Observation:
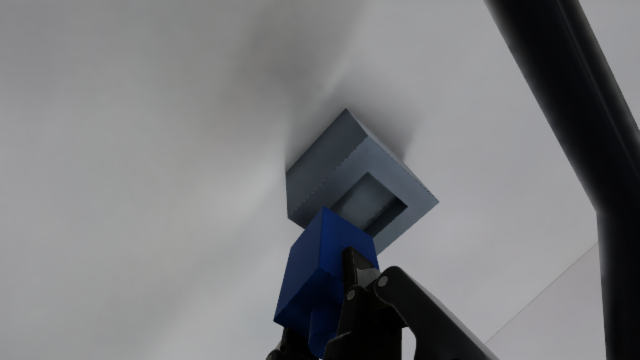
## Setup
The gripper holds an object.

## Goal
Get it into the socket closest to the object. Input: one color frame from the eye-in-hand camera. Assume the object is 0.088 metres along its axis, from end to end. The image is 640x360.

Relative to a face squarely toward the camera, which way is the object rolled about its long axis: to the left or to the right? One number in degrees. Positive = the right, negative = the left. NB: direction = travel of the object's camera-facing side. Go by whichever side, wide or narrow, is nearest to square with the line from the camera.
34

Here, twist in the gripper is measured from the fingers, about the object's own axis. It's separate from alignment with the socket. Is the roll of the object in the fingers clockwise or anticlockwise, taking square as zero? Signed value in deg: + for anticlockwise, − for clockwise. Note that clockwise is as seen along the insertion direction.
8

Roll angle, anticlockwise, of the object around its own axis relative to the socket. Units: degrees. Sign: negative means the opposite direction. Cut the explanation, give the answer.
8

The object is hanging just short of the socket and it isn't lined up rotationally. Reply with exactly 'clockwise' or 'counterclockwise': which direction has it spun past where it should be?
counterclockwise

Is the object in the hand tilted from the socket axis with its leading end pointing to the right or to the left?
Right

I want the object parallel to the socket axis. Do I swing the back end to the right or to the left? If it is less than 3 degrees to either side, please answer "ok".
Right

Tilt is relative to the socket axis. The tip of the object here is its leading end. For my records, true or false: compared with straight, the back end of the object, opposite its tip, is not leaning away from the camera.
True

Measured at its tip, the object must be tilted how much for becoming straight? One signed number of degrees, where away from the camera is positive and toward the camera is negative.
-9°
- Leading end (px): (330, 242)
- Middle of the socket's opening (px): (365, 211)
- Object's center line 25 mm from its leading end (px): (330, 263)
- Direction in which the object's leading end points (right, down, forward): [0.05, -0.36, 0.93]
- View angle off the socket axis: 37 degrees
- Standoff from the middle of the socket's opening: 24 mm
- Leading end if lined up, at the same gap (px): (374, 228)
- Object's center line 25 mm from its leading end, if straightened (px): (336, 266)
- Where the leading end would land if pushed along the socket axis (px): (326, 224)
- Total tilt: 12 degrees
